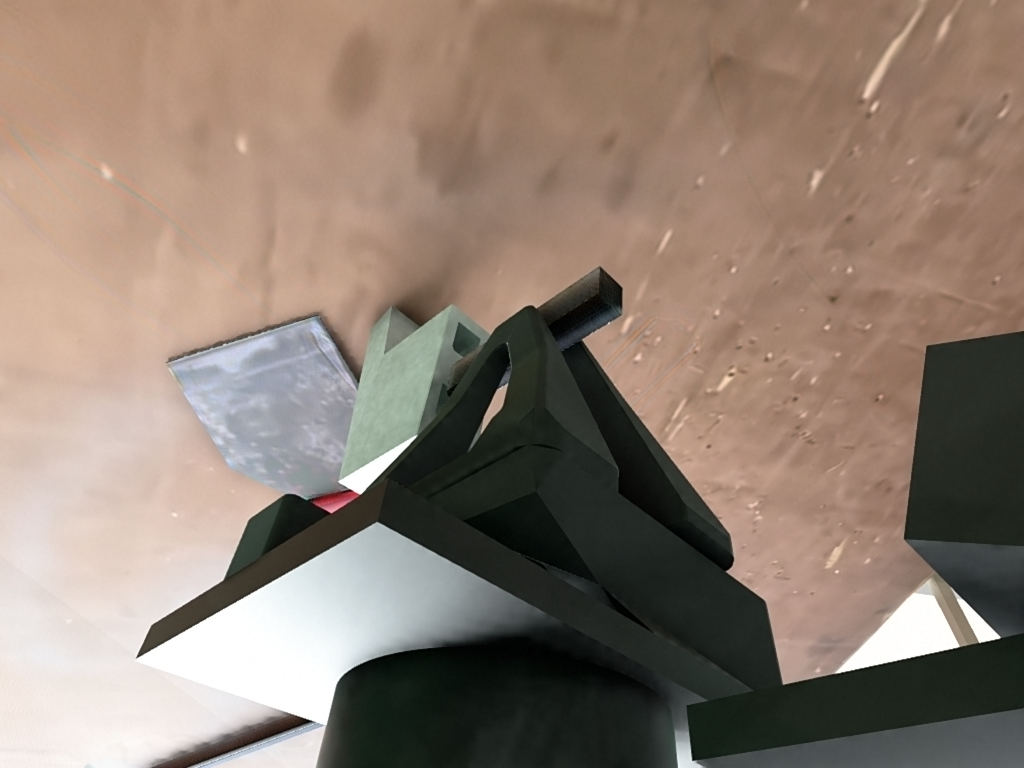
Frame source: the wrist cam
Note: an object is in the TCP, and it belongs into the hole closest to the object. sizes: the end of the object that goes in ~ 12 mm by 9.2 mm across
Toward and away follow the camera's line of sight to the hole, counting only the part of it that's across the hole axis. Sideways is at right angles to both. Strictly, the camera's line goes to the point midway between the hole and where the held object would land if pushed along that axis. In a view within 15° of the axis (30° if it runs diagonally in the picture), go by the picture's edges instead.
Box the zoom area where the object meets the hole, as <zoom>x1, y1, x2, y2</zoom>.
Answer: <zoom>400, 320, 540, 460</zoom>
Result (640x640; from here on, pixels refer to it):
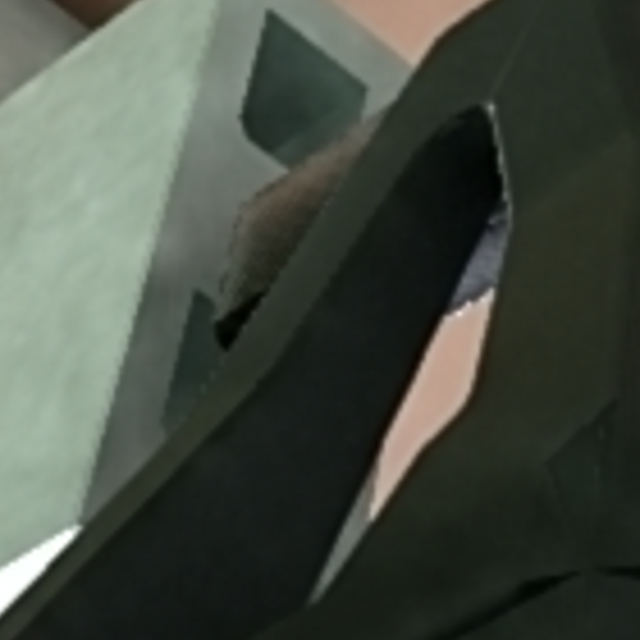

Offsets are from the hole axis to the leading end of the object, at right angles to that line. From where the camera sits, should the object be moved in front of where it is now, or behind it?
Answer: in front

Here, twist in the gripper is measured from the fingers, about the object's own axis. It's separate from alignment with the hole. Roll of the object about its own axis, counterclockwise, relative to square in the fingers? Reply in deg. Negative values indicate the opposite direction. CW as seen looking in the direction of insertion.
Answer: 1

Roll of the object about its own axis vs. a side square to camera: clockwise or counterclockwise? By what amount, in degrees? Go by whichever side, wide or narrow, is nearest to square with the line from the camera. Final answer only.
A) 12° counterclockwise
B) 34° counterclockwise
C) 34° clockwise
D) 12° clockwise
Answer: B

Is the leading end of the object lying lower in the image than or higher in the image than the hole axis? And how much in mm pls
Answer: 3.8 mm higher

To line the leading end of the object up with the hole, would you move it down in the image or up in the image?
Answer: Down

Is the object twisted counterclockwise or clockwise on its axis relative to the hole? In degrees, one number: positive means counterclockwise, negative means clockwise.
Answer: 1
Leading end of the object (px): (276, 306)
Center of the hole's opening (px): (234, 401)
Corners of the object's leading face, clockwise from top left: (240, 203), (341, 277), (314, 411), (207, 337)
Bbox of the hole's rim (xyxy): [156, 287, 307, 517]
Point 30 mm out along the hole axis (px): (563, 201)
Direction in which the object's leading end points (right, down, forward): [-0.70, 0.40, 0.59]
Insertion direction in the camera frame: [-0.70, 0.42, 0.57]
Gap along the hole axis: 4.0 mm
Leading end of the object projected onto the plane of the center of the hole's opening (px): (237, 331)
